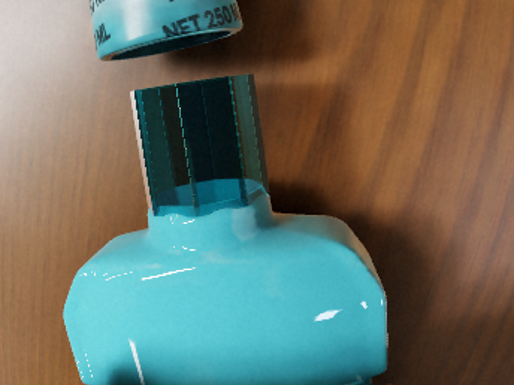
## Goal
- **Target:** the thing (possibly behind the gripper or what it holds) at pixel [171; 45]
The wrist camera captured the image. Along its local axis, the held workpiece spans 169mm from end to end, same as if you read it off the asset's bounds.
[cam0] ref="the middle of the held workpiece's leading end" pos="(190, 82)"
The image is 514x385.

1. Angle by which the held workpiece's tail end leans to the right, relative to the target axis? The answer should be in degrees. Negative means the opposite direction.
-4
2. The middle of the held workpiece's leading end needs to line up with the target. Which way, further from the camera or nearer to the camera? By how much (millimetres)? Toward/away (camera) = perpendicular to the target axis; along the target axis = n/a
Hard to tell from this view: probably between 6.0 mm nearer and 9.0 mm further. A closer look or another angle would help.
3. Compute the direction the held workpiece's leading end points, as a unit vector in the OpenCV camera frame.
[-0.15, -0.99, -0.03]
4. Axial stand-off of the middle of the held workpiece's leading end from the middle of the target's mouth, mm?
9.0 mm
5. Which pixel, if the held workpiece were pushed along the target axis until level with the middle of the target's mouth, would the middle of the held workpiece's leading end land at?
(181, 41)
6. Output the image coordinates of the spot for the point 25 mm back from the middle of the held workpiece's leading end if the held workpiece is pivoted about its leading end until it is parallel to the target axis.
(214, 193)
